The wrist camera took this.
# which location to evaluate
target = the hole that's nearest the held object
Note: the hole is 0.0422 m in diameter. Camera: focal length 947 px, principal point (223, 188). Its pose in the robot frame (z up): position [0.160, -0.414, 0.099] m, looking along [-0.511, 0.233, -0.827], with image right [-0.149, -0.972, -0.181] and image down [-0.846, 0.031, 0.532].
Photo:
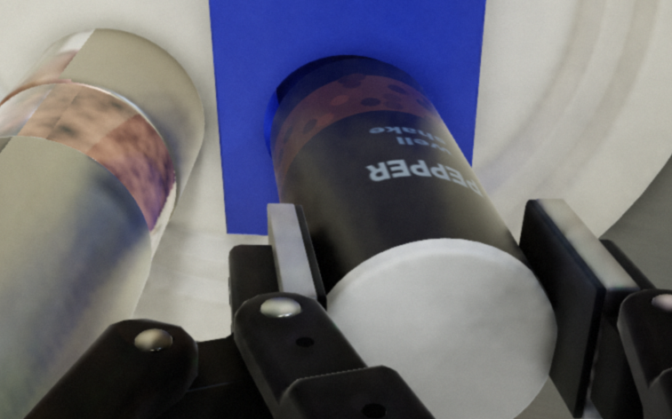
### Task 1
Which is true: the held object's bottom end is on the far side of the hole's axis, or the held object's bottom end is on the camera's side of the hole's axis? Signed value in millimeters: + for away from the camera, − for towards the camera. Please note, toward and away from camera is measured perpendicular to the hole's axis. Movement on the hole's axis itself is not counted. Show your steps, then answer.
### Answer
Leading end at (352, 136), hole at (347, 133)
Gap along the axis ≈ 7.4 mm
Pushed straight in, it lands at (354, 121)
Its miss has a component of 12.3 px towards the camera
Scale that way ≈ 3.56 px/mm
Offset = 12.3 / 3.56 = 3.5 mm
Answer: -3.5
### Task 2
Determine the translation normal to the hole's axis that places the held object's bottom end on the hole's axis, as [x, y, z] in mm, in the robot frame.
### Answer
[-3.1, 1.9, 0.0]
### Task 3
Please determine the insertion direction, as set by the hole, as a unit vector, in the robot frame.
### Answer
[0.00, 0.00, -1.00]
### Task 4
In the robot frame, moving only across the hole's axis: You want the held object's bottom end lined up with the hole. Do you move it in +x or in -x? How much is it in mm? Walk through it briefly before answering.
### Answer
Move right ≈ -1.3 mm, along [-0.20, -0.98, 0.00]
Move away from the camera ≈ 3.5 mm, along [-0.98, 0.20, 0.00]
x: -1.3 × -0.2 + 3.5 × -0.98 = -3.2 mm
Answer: -x, 3.2 mm
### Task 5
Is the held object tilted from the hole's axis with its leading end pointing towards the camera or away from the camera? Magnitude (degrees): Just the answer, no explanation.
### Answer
away, 7°
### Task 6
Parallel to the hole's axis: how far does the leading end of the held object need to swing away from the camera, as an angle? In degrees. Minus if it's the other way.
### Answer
-7
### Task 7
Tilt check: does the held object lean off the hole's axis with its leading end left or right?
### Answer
left
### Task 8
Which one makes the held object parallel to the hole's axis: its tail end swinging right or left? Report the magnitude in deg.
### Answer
left, 12°
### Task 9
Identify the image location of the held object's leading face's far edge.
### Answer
(343, 209)
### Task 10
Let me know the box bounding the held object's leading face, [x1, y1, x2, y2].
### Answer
[269, 56, 435, 209]
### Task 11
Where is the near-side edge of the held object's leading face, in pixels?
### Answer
(362, 57)
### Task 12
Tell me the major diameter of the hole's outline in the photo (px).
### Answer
171 px
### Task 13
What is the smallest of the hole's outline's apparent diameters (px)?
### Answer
148 px
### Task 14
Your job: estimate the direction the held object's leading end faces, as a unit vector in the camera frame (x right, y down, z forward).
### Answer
[-0.03, -0.45, 0.89]
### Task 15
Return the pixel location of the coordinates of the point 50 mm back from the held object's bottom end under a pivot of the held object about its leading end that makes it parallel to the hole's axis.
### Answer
(335, 260)
